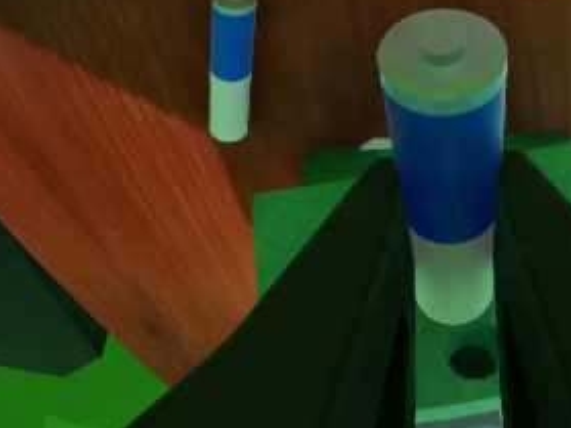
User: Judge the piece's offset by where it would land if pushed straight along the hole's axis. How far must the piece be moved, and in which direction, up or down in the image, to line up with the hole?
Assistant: 2.7 mm down
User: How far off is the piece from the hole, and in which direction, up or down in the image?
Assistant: 2.7 mm up
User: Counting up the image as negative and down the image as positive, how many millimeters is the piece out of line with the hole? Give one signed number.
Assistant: -2.7 mm
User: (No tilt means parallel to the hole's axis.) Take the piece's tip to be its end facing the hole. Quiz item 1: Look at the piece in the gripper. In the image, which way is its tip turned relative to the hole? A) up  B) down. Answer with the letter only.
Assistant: B
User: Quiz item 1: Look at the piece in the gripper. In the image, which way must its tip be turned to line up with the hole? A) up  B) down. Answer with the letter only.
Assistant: A
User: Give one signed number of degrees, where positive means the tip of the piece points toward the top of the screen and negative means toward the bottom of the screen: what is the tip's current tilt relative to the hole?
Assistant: -10
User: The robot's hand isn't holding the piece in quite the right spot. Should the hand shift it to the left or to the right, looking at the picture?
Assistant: It should shift it to the right.
